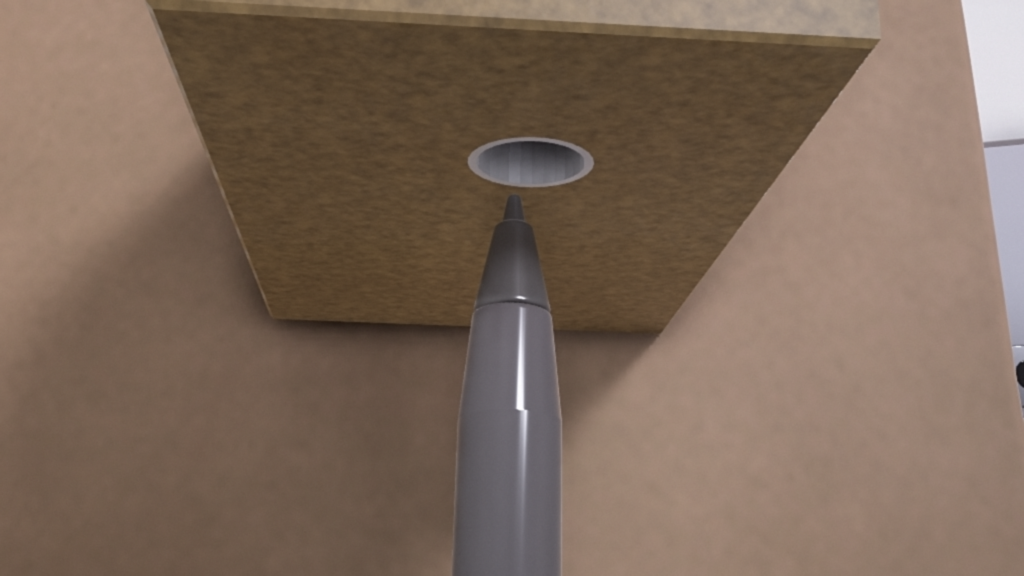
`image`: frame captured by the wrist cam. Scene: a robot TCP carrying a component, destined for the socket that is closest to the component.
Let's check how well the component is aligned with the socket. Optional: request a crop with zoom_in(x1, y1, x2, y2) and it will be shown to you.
zoom_in(240, 80, 700, 540)
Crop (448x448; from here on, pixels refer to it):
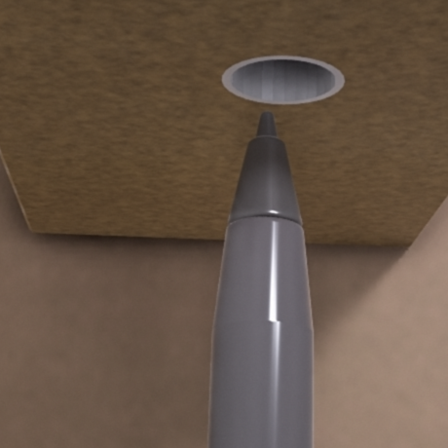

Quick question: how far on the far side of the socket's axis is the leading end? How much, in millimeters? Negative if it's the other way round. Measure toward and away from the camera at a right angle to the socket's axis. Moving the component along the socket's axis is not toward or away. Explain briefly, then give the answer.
Leading end at (267, 110), socket at (283, 81)
Gap along the axis ≈ 3.1 mm
Pushed straight in, it lands at (267, 81)
Its miss has a component of 0.0 px farther from the camera
Scale that way ≈ 4.05 px/mm
Offset = 0.0 / 4.05 = 0.0 mm
So: 0.0

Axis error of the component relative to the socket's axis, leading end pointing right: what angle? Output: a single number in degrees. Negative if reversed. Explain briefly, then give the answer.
Leading end at (267, 110)
30 mm back along its center line: (261, 421)
If it were straight, that would be at (261, 423)
The difference has a component of 0.0 px left
At about 11.26 px/mm, that's 0.0 / 11.26 = 0.0 mm
Its tail end leans asin(0.0 / 30) = 0° that way
So: 0

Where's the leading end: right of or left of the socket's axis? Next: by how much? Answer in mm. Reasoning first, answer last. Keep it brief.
Leading end at (267, 110), socket at (283, 81)
Gap along the axis ≈ 3.1 mm
Pushed straight in, it lands at (267, 81)
Its miss has a component of 15.4 px left
Scale that way ≈ 10.25 px/mm
Offset = 15.4 / 10.25 = 1.5 mm
So: 1.5 mm left

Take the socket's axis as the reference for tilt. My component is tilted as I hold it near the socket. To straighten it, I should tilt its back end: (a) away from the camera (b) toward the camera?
a

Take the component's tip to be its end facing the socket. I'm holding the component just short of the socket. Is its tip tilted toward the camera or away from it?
Away from the camera.
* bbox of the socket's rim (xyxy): [230, 59, 336, 101]
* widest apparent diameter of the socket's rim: 106 px
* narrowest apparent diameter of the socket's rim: 42 px
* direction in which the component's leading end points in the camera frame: [0.02, -0.94, 0.34]
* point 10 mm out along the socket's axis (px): (281, 178)
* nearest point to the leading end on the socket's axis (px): (282, 111)
